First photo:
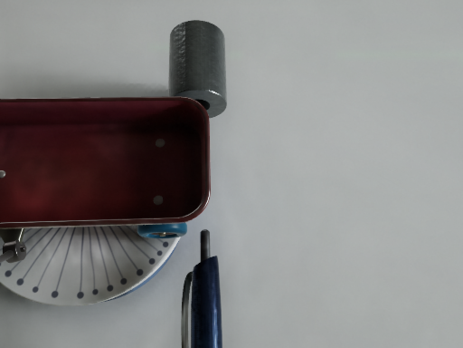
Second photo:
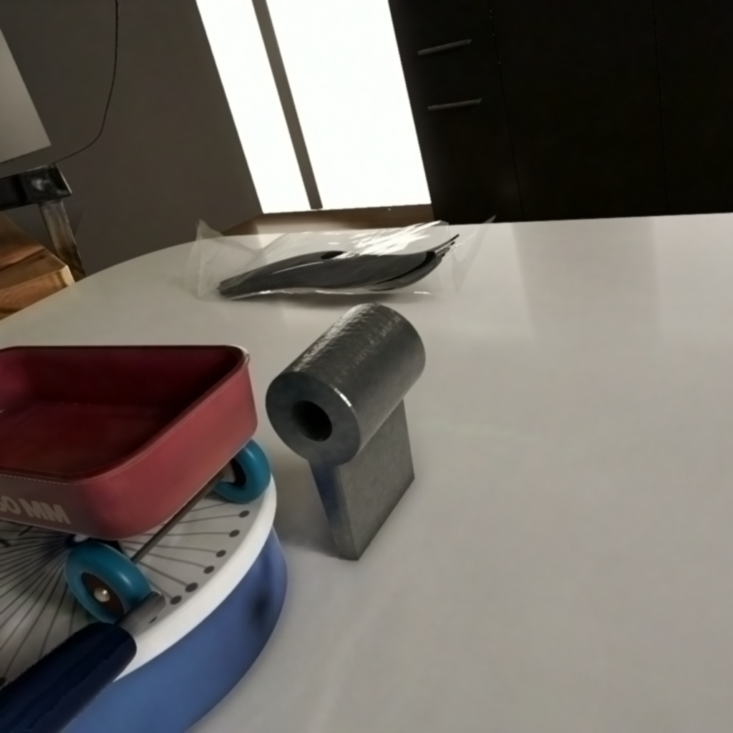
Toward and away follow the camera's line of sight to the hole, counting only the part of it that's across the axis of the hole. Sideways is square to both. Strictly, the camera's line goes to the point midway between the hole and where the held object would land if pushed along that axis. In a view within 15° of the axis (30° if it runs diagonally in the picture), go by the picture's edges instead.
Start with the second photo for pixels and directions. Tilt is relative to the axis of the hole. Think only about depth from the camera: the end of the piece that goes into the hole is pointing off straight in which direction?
Away from the camera

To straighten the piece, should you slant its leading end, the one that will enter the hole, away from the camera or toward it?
toward

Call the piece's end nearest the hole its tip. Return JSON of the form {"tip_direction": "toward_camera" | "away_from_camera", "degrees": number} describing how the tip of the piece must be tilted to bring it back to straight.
{"tip_direction": "toward_camera", "degrees": 5}

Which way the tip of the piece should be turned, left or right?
It should be turned to the left.

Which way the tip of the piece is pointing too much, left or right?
It points too much to the right.

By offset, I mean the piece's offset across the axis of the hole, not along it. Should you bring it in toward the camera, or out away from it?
Out away from it

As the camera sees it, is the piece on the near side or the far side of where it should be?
the near side

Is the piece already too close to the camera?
Yes

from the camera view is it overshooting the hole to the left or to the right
to the right

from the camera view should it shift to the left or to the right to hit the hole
to the left

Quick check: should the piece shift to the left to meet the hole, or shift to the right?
It should shift to the left.
